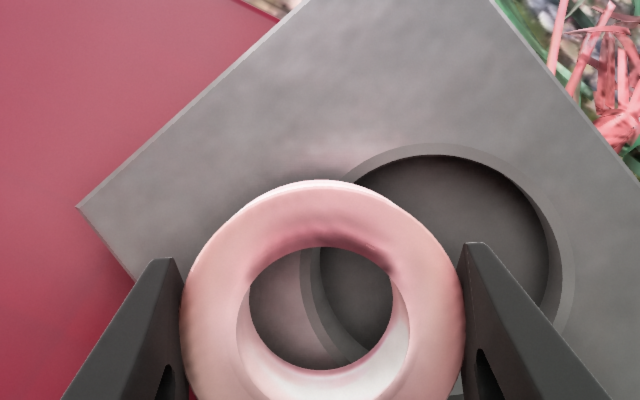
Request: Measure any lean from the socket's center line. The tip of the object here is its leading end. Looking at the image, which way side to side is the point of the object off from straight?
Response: Left
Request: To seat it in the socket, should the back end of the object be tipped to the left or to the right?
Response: left
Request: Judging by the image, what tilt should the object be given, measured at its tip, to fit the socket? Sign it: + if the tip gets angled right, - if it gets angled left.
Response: 10°
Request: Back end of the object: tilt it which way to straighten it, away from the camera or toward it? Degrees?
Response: Away from the camera, 5°
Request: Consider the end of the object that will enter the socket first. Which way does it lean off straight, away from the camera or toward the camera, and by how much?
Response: Away from the camera, 5°
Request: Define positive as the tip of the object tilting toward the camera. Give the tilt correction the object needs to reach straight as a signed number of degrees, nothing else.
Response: 5
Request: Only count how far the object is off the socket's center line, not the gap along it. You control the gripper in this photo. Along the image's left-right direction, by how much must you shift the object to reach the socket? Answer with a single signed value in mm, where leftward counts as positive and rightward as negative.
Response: -18.6 mm
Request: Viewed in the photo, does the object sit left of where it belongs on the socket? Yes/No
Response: Yes
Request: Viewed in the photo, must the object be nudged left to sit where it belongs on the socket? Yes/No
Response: No
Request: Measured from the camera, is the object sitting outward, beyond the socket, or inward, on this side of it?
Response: Outward
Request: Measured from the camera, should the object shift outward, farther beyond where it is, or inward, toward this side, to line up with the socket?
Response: Inward
